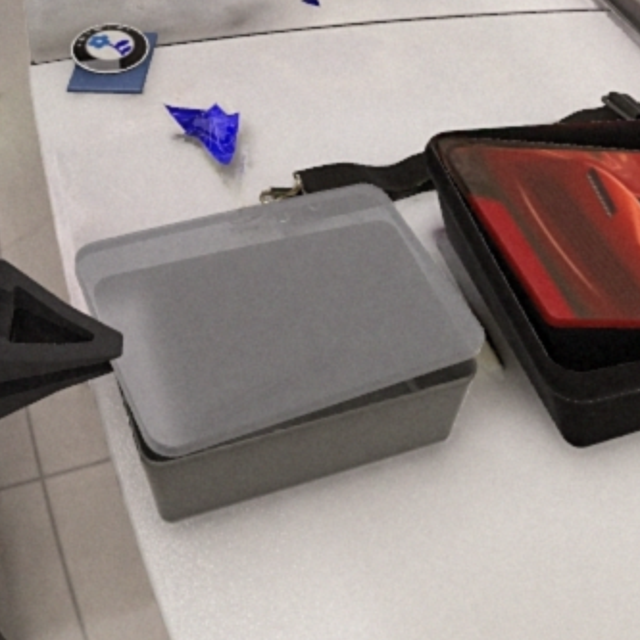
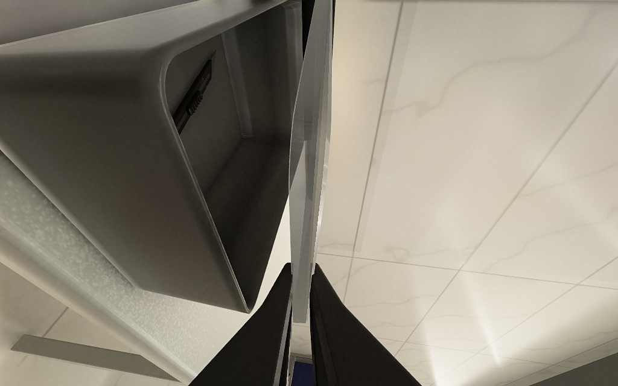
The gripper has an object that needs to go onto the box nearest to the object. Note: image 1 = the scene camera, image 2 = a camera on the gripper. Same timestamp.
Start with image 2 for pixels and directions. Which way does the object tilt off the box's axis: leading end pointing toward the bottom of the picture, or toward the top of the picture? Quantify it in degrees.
0°

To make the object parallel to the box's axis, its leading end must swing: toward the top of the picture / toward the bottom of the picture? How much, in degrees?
0°

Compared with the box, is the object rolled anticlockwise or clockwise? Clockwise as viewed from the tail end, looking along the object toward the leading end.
Anticlockwise

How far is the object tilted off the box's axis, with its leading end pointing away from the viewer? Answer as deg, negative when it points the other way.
-6

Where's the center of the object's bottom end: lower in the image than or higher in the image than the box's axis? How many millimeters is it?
Lower, 1.6 mm

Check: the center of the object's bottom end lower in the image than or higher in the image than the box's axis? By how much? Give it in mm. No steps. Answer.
Lower, 1.6 mm
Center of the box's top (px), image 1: (280, 326)
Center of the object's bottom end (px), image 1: (278, 304)
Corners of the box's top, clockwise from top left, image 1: (89, 279), (390, 217), (485, 375), (143, 470)
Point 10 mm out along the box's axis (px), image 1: (281, 315)
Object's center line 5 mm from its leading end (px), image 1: (279, 298)
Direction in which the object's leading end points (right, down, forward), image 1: [-0.34, 0.63, 0.70]
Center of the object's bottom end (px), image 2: (308, 135)
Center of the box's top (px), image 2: (279, 130)
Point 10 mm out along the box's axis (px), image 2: (294, 131)
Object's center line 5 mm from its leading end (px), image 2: (315, 135)
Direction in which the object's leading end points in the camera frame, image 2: [-1.00, -0.07, 0.01]
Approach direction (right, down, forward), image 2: [-0.99, -0.09, 0.11]
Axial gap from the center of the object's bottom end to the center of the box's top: 20.0 mm
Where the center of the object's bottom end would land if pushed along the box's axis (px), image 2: (279, 133)
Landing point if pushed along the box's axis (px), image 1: (277, 328)

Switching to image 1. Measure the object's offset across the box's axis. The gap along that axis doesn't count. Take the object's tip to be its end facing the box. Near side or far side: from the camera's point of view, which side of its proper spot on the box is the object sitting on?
Near side

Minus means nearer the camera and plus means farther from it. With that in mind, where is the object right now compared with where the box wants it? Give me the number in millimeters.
-1.4 mm
